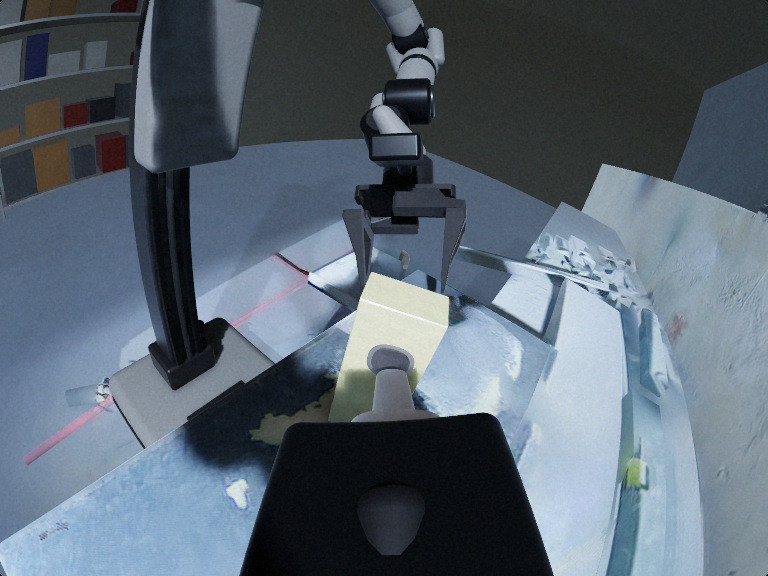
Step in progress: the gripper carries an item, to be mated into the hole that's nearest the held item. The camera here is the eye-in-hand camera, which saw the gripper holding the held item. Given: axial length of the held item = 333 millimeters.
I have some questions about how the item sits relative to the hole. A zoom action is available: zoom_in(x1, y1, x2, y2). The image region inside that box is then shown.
zoom_in(340, 330, 440, 430)
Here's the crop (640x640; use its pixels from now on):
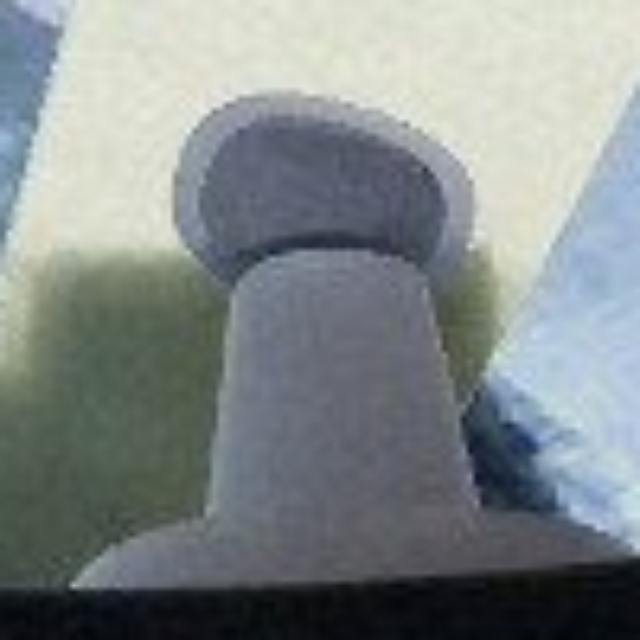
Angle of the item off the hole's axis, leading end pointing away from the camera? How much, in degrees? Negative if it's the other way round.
-12
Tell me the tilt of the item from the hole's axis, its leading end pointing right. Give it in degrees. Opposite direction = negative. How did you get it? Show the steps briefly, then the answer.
Leading end at (328, 298)
10 mm back along its center line: (334, 403)
If it were straight, that would be at (308, 386)
The difference has a component of 29.3 px right
At about 12.38 px/mm, that's 29.3 / 12.38 = 2.4 mm
Its rear end leans asin(2.4 / 10) = 14° that way, so its leading end points left
Final answer: -14
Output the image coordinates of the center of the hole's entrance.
(321, 210)
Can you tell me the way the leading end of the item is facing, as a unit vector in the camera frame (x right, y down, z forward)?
[-0.04, -0.71, 0.71]
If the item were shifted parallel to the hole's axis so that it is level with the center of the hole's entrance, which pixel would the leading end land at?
(342, 233)
